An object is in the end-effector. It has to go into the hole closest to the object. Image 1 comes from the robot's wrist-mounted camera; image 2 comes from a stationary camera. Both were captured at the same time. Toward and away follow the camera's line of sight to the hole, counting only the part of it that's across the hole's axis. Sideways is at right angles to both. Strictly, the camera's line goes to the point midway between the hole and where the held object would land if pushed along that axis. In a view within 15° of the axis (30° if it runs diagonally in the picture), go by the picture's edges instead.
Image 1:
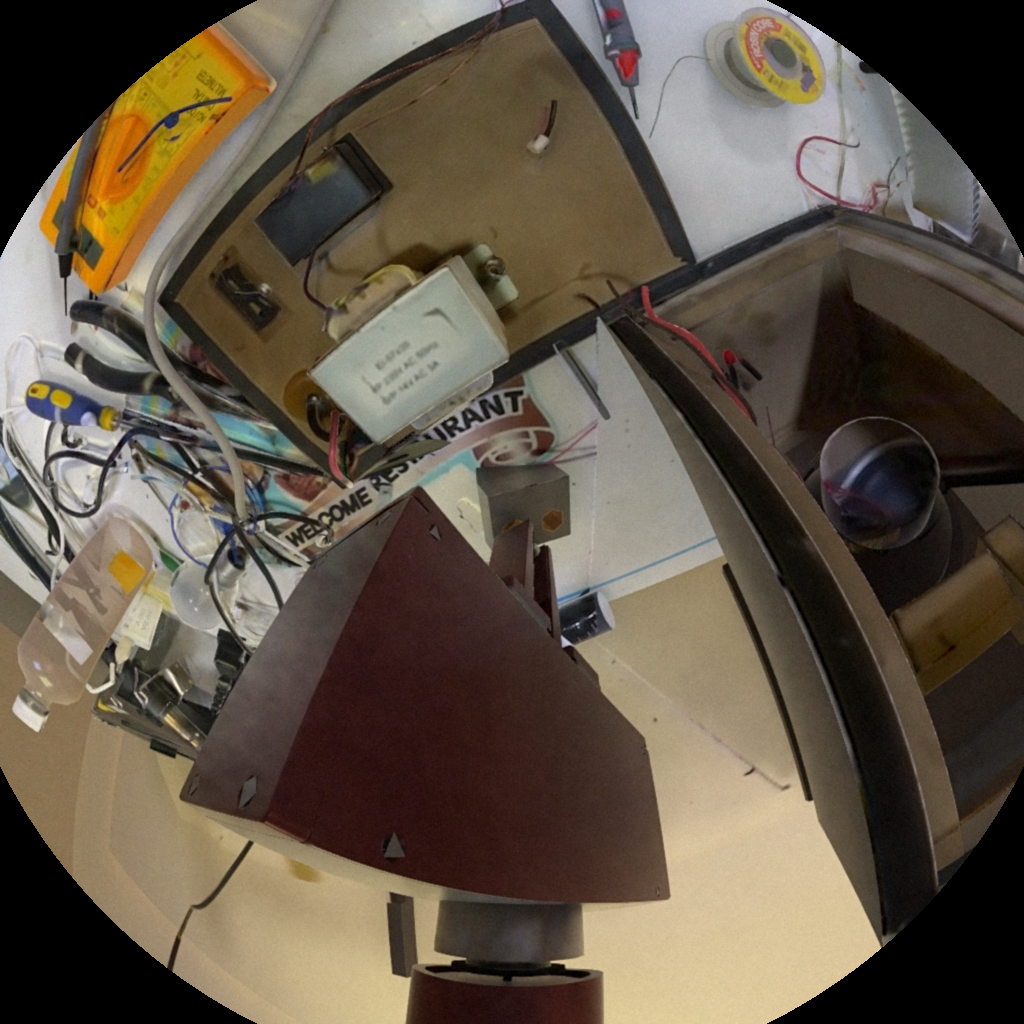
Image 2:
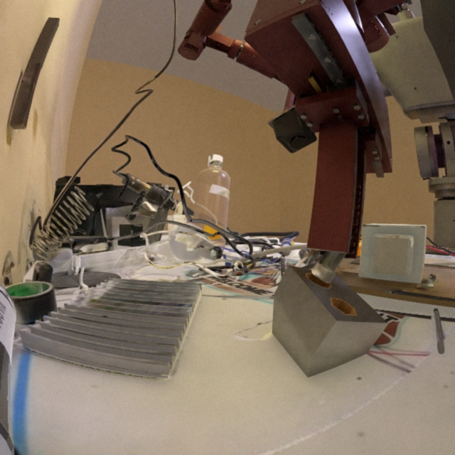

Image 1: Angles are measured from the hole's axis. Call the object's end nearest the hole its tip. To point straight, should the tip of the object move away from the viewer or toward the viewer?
toward
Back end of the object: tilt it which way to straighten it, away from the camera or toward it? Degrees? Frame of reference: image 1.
Away from the camera, 10°
